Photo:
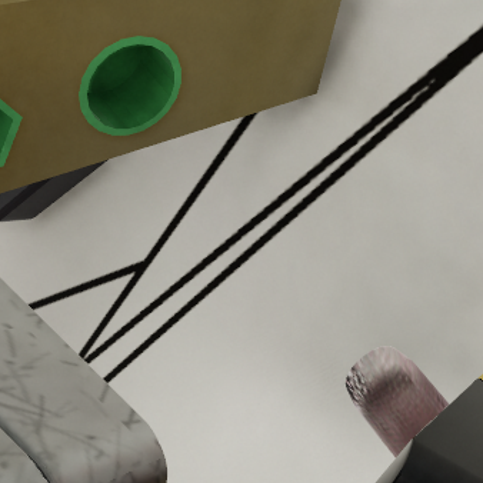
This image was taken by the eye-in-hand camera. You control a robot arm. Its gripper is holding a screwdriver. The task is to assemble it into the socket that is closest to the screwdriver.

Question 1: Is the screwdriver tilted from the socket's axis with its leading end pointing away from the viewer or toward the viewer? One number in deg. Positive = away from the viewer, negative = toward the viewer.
13.6
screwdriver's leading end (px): (366, 363)
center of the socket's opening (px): (132, 89)
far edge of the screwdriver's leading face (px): (374, 372)
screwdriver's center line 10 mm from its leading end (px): (390, 391)
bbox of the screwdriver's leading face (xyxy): [342, 341, 390, 384]
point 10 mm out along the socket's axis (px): (158, 119)
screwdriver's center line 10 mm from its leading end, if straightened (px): (391, 392)
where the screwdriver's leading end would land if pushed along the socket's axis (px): (133, 89)
